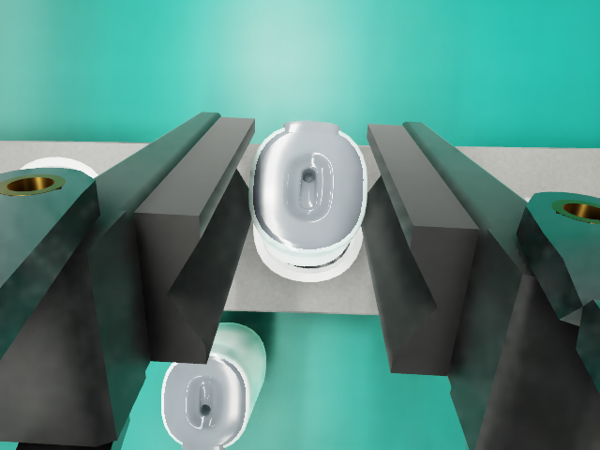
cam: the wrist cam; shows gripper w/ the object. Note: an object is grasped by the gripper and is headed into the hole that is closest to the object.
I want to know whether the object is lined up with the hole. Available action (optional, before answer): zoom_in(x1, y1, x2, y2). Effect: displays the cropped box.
zoom_in(150, 110, 370, 330)
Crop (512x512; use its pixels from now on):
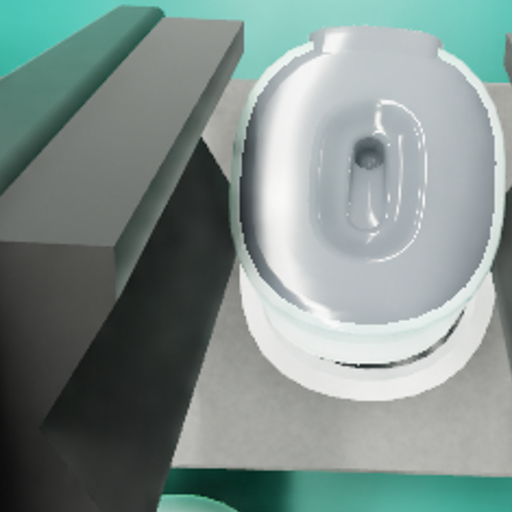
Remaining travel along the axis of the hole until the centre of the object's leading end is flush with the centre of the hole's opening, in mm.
Hard to tell when looking along the axis: probably 2 to 17 mm. A side view would settle it.
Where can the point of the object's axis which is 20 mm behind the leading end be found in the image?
(365, 211)
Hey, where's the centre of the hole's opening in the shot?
(368, 260)
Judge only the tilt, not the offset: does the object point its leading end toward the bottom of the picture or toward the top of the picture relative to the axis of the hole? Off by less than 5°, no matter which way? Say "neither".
down
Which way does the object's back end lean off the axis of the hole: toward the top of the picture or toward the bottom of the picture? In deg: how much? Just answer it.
up, 10°
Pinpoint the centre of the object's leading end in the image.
(364, 243)
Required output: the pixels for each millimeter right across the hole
7.7
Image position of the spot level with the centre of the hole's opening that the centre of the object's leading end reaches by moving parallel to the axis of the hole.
(365, 243)
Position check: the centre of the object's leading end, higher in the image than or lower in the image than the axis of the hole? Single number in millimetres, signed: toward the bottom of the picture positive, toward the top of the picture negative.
-2.1
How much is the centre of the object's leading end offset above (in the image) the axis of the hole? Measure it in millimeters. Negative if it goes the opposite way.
2.1
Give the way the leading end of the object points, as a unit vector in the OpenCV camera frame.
[0.00, 0.15, 0.99]
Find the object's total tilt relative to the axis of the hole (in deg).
10°
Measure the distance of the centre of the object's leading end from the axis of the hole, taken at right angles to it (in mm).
2.2 mm
